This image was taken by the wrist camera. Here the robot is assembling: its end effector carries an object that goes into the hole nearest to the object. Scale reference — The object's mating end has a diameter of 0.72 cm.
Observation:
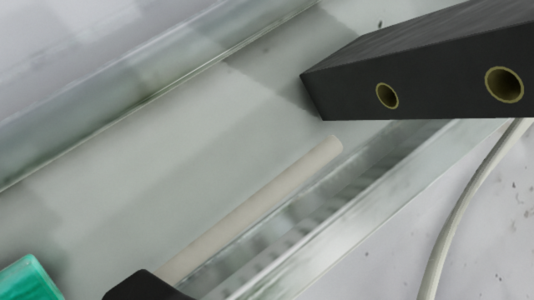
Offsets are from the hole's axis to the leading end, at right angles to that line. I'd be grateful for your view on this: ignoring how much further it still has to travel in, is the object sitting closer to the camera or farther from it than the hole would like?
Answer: closer
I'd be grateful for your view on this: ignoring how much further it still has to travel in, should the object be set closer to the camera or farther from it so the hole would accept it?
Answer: farther
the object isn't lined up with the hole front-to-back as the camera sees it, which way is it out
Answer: forward, toward the camera
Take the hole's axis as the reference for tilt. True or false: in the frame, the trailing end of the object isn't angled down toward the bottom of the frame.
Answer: False
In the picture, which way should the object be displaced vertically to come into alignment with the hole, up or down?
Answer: Up
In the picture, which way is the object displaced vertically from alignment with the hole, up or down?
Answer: Down
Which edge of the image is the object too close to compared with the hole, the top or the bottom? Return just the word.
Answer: bottom
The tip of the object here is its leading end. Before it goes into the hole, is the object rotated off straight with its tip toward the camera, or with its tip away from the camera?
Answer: It's rotated with its tip toward the camera.
